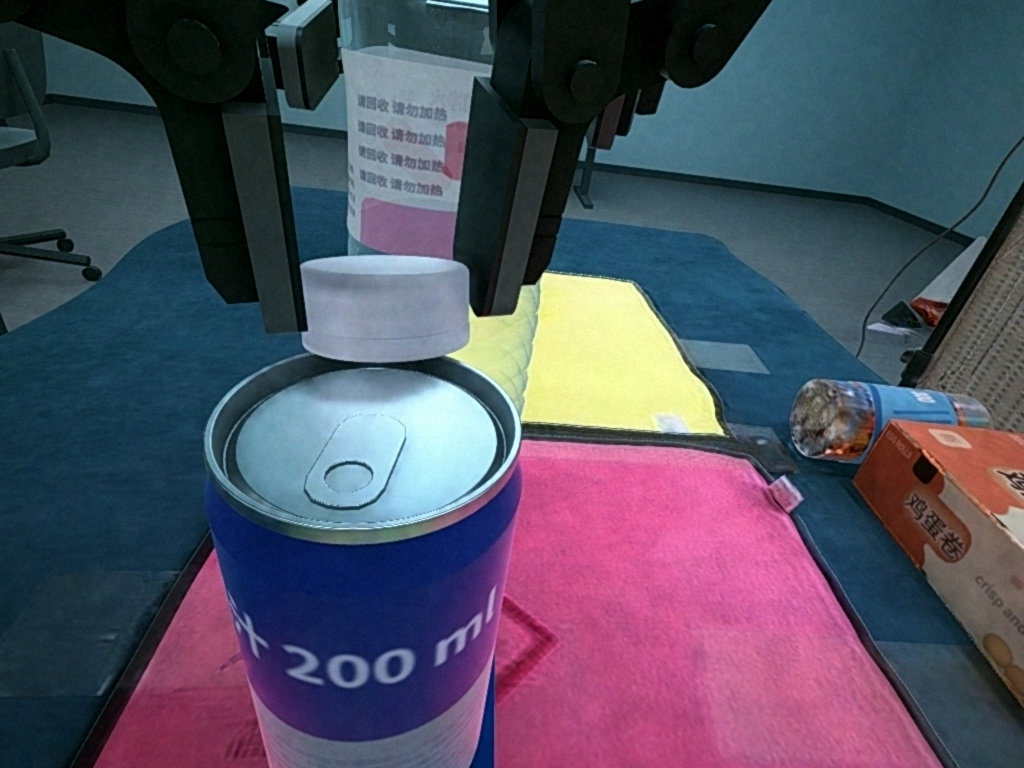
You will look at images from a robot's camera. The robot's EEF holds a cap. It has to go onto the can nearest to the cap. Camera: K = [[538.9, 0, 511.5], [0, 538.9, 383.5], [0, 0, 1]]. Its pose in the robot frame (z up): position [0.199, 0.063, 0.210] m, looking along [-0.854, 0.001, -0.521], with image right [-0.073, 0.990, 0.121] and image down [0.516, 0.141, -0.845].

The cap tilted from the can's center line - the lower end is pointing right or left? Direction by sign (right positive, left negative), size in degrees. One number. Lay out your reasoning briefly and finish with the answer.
Lower end at (388, 339)
10 mm back along its center line: (386, 289)
If it were straight, that would be at (389, 292)
The difference has a component of 2.1 px left
At about 5.3 px/mm, that's 2.1 / 5.3 = 0.4 mm
Its back end leans asin(0.4 / 10) = 2° that way, so its lower end points right
So: 2

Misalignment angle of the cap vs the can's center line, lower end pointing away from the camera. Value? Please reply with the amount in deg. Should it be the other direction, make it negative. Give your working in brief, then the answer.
Lower end at (388, 339)
10 mm back along its center line: (386, 289)
If it were straight, that would be at (389, 292)
The difference has a component of 4.6 px farther from the camera
At about 2.03 px/mm, that's 4.6 / 2.03 = 2.3 mm
Its back end leans asin(2.3 / 10) = 13° that way, so its lower end points closer to the camera
So: -13

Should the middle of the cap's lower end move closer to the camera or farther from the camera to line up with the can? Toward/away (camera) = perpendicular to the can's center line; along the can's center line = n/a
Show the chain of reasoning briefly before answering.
Lower end at (388, 339), can at (373, 427)
Gap along the axis ≈ 5.7 mm
Pushed straight on, it lands at (388, 363)
Its miss has a component of 63.5 px farther from the camera
Scale that way ≈ 2.88 px/mm
Offset = 63.5 / 2.88 = 22.0 mm
So: closer

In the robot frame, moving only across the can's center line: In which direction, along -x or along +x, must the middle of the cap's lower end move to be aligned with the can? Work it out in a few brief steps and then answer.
Move right ≈ -2.9 mm, along [-0.27, 0.96, 0.00]
Move farther from the camera ≈ -22.0 mm, along [-0.96, -0.27, 0.00]
x: -2.9 × -0.27 + -22.0 × -0.96 = 21.9 mm
So: +x

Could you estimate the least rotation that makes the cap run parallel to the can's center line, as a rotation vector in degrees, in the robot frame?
[-6, 12, 0]

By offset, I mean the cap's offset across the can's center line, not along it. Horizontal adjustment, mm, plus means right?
-2.9 mm

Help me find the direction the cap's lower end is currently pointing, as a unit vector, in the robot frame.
[0.21, 0.10, -0.97]

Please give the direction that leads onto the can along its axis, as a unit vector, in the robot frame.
[0.00, 0.00, -1.00]
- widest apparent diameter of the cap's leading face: 166 px
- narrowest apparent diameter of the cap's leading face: 42 px
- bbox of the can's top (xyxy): [234, 364, 499, 520]
